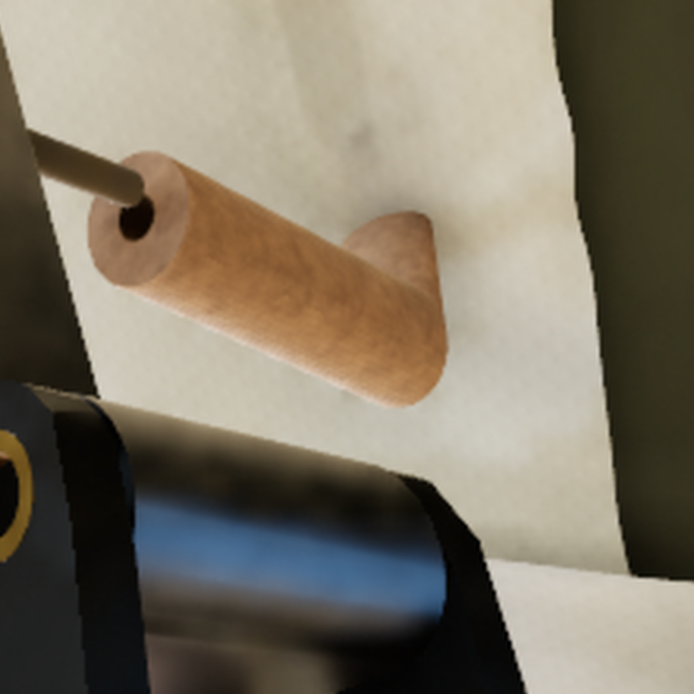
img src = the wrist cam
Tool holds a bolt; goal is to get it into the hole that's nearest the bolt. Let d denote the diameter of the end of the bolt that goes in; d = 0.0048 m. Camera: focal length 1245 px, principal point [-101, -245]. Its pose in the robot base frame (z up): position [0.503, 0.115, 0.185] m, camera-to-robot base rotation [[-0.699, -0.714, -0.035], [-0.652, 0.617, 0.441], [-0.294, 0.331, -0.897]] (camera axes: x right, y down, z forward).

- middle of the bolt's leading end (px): [132, 189]
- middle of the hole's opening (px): [136, 217]
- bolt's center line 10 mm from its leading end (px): [73, 167]
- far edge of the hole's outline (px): [121, 209]
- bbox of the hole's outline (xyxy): [119, 194, 153, 240]
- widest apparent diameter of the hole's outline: 47 px
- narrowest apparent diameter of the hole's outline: 33 px
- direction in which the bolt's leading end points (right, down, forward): [0.81, 0.42, 0.41]
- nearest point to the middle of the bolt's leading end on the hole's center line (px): [114, 206]
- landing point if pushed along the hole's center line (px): [154, 200]
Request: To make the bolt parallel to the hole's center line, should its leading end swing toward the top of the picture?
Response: no
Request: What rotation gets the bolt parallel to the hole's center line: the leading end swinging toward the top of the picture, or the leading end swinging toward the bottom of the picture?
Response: down
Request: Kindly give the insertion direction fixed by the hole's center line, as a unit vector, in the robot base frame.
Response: [-0.90, 0.00, -0.45]
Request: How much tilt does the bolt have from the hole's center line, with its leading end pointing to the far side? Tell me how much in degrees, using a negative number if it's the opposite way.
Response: -2
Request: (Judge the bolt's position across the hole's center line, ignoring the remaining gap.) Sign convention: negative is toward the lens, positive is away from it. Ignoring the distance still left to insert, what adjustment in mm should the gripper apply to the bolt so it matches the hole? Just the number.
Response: 1.9
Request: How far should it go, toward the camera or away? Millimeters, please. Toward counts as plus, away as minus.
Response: -1.9 mm
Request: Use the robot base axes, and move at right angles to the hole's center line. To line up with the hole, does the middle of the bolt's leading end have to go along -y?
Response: no
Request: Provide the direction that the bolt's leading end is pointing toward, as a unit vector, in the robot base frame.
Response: [-0.88, -0.08, -0.47]
